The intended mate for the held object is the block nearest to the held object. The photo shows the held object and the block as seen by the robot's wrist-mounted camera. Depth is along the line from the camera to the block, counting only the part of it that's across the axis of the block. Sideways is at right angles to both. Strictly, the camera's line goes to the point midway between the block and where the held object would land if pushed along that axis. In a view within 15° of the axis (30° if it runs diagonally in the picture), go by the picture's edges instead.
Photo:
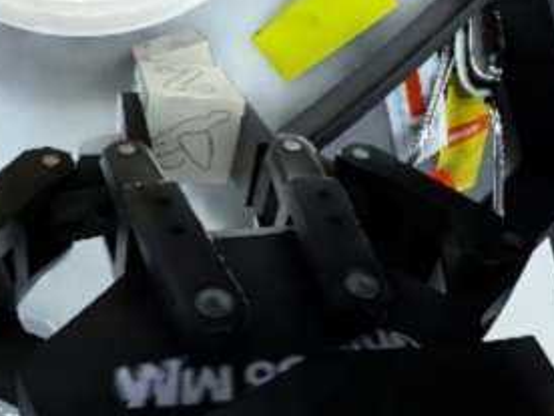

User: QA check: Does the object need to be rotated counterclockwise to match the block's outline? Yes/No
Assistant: Yes
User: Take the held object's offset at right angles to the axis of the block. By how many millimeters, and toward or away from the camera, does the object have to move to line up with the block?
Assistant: 4 mm away from the camera.
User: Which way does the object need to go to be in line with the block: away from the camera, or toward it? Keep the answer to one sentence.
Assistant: It needs to go away from the camera.
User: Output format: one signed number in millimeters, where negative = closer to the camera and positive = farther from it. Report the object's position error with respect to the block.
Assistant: -4
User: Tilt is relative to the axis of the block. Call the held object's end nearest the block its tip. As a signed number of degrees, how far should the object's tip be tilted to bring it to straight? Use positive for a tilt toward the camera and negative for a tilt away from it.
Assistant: -5°
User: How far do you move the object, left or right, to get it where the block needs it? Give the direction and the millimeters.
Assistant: 6 mm right
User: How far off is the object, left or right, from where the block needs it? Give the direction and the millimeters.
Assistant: 6 mm left
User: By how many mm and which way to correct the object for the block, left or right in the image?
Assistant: 6 mm right
